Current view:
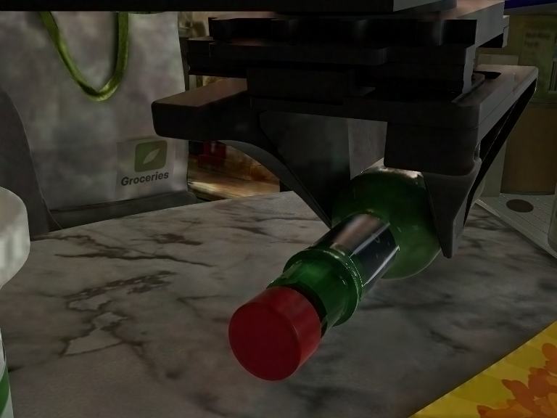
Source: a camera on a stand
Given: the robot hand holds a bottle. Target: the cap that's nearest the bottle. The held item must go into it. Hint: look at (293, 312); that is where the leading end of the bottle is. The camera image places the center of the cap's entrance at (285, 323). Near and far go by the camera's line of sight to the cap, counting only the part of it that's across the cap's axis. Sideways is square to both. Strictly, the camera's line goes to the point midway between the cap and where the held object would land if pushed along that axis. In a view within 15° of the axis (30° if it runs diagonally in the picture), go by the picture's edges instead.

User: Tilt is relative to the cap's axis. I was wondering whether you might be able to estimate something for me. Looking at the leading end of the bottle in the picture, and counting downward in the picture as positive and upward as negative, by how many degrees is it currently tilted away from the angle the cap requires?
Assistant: +2°
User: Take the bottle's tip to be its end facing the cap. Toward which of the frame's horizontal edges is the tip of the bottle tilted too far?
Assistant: Toward the bottom edge
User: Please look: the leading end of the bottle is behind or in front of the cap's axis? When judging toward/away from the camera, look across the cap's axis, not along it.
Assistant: In front
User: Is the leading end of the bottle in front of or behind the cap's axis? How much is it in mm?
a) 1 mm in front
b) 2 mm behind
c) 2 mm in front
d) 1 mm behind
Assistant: c
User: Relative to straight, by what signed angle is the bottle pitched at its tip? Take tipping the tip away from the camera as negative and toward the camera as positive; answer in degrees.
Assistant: -4°
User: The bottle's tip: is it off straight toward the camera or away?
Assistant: Away, by 4°.
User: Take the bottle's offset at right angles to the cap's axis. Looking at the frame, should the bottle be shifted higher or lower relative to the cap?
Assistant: Lower
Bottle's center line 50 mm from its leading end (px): (356, 252)
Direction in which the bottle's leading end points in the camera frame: [-0.49, 0.29, -0.82]
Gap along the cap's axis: 4 mm
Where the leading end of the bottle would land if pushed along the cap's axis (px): (287, 317)
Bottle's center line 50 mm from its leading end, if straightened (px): (354, 261)
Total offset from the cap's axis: 2 mm
